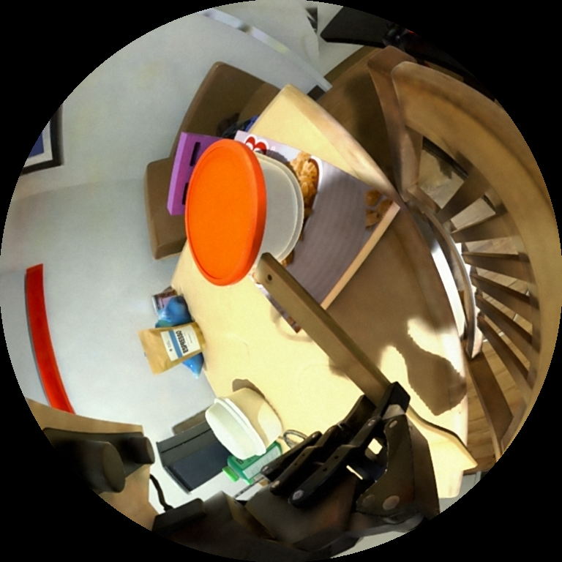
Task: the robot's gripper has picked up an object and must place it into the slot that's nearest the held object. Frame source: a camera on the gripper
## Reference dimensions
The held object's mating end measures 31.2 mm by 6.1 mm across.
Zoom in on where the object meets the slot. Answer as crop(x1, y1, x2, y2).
crop(150, 120, 410, 380)
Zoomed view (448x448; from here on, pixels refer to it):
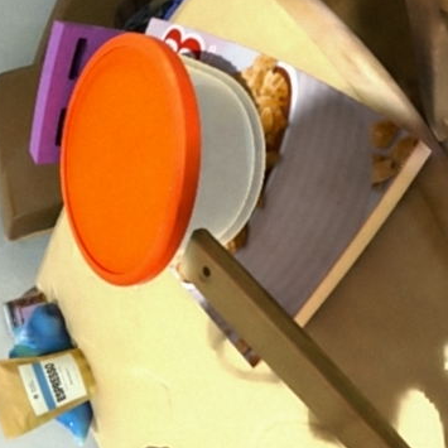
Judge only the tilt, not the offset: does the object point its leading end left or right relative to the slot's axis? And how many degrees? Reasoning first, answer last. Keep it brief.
Leading end at (189, 247)
50 mm back along its center line: (253, 318)
If it were straight, that would be at (250, 319)
The difference has a component of 2.7 px right
At about 2.16 px/mm, that's 2.7 / 2.16 = 1.2 mm
Its back end leans asin(1.2 / 50) = 1° that way, so its leading end points left
Answer: left, 1 degree
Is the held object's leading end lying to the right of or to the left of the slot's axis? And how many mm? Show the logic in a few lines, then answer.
Leading end at (189, 247), slot at (62, 127)
Gap along the axis ≈ 164.7 mm
Pushed straight in, it lands at (81, 119)
Its miss has a component of 19.3 px right
Scale that way ≈ 1.23 px/mm
Offset = 19.3 / 1.23 = 15.7 mm
Answer: right, 15.7 mm
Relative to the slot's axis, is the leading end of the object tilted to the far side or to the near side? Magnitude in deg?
near side, 2 degrees
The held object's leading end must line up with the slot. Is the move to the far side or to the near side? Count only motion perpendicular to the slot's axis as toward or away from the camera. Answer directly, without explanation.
near side
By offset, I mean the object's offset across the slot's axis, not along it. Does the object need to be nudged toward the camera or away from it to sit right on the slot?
Toward it
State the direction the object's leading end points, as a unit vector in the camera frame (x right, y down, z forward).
[-0.63, -0.69, 0.36]
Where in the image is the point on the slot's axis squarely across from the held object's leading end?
(162, 263)
